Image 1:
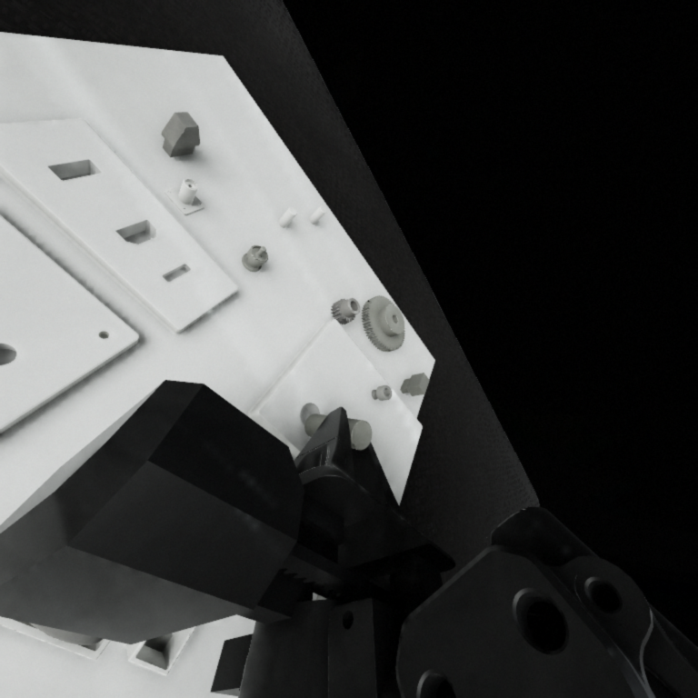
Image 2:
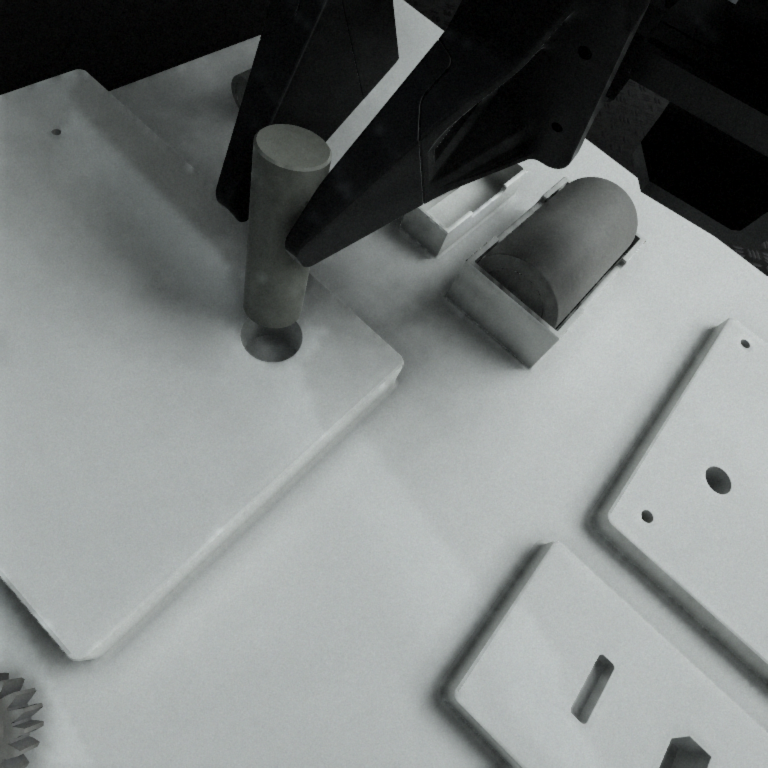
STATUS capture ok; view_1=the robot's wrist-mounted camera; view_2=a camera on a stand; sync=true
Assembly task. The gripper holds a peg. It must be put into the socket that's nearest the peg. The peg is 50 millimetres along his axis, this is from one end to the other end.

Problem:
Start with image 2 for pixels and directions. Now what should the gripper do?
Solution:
Swing the peg's rear end 3 deg left and 8 deg to the near side, pivoting on its leading end. Move the peg 7.5 mm to the near side. Then push it straight in.
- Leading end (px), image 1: x=314, y=425
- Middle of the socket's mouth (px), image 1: x=310, y=414
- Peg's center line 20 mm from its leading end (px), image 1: x=331, y=428
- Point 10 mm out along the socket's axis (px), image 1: x=318, y=413
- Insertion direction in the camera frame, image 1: [-0.67, 0.25, 0.70]
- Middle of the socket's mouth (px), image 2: x=271, y=335
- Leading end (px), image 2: x=272, y=307
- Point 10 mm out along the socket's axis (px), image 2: x=272, y=315
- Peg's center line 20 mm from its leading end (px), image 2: x=279, y=253
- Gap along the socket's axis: 2.9 mm
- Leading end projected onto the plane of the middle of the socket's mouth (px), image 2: x=272, y=313
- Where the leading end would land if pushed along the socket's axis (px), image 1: x=311, y=425
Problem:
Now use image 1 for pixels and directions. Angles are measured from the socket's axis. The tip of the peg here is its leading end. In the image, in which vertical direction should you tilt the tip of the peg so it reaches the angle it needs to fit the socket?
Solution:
Down
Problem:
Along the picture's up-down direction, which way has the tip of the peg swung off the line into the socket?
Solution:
Upward
